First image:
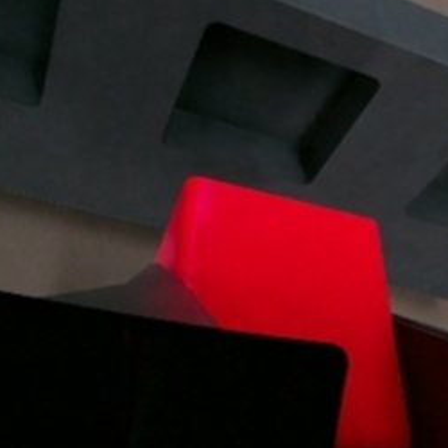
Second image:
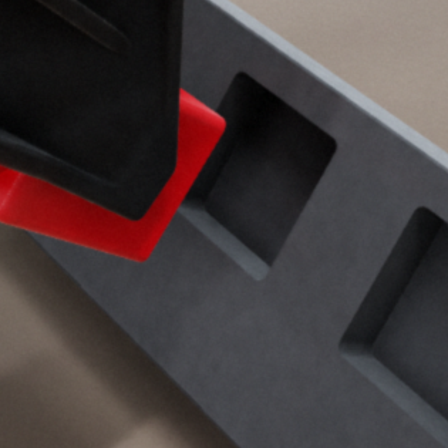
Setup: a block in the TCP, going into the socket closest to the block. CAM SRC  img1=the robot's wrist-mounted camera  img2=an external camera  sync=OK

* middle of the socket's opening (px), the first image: (265, 114)
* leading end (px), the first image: (255, 258)
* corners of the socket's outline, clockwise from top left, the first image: (209, 18), (384, 81), (308, 187), (158, 144)
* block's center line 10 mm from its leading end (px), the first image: (255, 310)
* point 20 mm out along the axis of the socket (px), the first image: (261, 197)
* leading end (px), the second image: (138, 156)
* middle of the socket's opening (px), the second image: (249, 173)
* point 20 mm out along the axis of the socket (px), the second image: (183, 157)
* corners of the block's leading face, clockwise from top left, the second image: (132, 53), (230, 122), (144, 266), (52, 188)
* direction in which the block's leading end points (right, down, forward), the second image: [0.51, 0.28, 0.81]
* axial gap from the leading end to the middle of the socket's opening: 31 mm
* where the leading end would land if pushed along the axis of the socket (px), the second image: (246, 181)
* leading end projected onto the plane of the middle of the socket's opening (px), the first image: (263, 121)

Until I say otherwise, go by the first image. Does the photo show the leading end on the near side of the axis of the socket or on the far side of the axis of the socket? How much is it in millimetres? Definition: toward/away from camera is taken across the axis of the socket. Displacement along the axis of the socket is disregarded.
2 mm to the far side

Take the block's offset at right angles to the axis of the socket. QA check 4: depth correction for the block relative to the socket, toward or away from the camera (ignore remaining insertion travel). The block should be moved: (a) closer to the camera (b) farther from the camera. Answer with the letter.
a

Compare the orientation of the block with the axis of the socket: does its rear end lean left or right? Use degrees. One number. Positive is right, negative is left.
2.0

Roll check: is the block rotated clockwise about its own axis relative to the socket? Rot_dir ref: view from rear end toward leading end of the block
no

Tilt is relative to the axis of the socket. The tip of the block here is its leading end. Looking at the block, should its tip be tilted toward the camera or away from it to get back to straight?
toward

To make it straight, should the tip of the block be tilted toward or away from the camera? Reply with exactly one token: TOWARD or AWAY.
TOWARD

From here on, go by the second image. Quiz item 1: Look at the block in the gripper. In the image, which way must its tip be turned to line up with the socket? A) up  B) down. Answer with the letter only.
A
